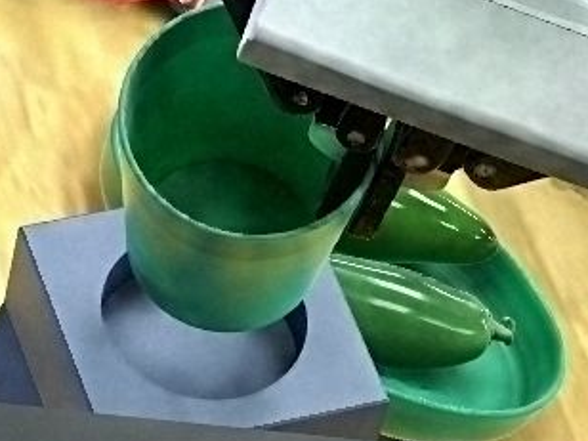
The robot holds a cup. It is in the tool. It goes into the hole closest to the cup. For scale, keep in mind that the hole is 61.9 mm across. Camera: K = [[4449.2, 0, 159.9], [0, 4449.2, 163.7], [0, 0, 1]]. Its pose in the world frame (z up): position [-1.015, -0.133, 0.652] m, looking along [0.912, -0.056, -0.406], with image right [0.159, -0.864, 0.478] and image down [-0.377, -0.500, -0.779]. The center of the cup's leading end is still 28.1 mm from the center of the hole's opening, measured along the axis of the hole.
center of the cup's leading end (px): [223, 245]
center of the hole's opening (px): [204, 313]
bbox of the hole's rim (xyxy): [100, 229, 307, 400]
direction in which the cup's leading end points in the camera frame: [-0.08, 0.43, 0.90]
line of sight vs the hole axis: 36°
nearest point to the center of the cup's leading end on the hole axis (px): [218, 257]
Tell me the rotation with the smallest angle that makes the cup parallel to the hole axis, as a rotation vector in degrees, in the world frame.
[0, 12, -3]
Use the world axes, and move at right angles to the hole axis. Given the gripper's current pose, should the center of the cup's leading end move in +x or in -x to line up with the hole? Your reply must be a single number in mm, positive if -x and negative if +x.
4
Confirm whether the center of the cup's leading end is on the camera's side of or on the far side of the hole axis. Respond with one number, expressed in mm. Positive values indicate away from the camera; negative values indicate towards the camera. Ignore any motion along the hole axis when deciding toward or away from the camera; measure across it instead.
5
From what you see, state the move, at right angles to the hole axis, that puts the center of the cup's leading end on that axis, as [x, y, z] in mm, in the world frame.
[-4.4, -0.4, -2.3]
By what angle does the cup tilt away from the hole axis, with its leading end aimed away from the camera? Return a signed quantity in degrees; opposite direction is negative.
12
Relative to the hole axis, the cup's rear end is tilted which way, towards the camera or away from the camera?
towards
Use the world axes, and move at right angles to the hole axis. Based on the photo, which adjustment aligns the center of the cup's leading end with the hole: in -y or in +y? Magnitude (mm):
0 mm
